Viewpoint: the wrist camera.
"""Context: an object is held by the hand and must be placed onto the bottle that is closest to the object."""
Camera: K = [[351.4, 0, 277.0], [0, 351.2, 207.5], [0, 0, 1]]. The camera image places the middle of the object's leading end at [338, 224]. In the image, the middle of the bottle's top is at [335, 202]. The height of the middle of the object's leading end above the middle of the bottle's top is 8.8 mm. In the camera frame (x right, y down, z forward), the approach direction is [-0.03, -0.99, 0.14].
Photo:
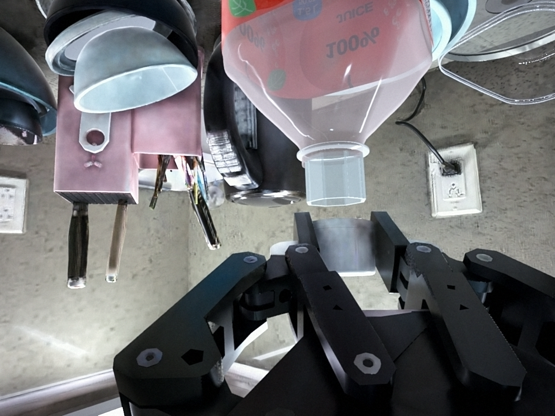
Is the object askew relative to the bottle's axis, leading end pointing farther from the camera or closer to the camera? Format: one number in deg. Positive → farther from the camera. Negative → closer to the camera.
6
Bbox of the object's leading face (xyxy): [304, 217, 373, 230]
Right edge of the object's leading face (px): [373, 223]
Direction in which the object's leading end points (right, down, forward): [0.00, -0.97, 0.23]
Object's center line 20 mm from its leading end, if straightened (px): [340, 266]
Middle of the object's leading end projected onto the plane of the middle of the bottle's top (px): [337, 206]
